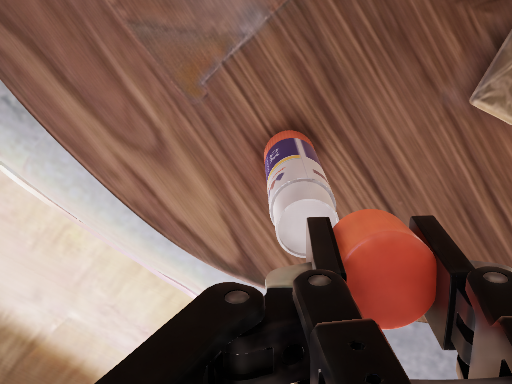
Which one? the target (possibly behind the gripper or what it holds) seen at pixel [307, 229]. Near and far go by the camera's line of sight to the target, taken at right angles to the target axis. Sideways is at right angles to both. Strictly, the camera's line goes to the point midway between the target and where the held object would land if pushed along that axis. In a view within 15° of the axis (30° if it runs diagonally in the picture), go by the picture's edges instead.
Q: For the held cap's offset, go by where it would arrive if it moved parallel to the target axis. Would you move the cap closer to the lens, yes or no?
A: No

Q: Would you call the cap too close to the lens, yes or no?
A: Yes

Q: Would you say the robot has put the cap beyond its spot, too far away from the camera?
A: No

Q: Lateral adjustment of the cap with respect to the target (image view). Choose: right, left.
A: Left

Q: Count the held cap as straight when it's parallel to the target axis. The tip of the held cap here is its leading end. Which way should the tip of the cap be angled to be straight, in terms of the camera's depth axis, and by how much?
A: Toward the camera, 9°

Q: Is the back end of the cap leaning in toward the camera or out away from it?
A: toward
